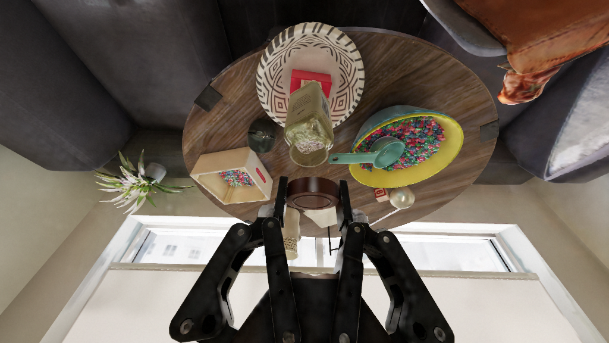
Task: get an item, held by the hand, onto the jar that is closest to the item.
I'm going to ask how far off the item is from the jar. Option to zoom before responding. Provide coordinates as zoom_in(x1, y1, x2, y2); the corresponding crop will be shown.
zoom_in(250, 120, 350, 220)
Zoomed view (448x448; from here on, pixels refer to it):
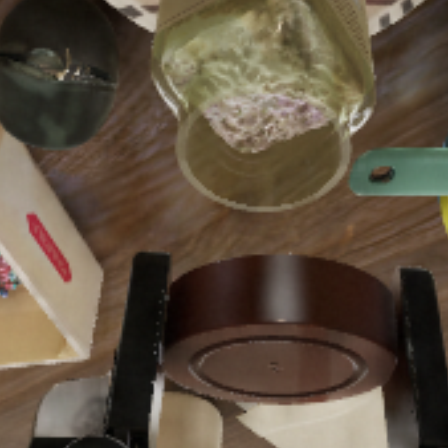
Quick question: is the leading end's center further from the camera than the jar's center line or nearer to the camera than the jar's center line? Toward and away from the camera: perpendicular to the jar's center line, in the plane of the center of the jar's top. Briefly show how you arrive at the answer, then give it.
Leading end at (278, 307), jar at (263, 154)
Gap along the axis ≈ 37.4 mm
Pushed straight on, it lands at (278, 167)
Its miss has a component of 12.9 px further from the camera
Scale that way ≈ 3.21 px/mm
Offset = 12.9 / 3.21 = 4.0 mm
Final answer: further
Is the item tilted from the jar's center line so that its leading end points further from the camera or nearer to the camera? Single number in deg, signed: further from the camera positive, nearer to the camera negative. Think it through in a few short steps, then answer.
If it were straight, the item would be seen about 56° from end-on
It's seen about 67° from end-on
Its rear end leans 67 - 56 = 11° further from the camera, so its leading end points nearer to the camera
Final answer: -11
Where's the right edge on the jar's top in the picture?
(351, 154)
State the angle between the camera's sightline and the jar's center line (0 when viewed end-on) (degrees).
45
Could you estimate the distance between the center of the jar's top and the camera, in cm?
17.5 cm
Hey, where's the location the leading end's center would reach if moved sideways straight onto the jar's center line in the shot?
(260, 295)
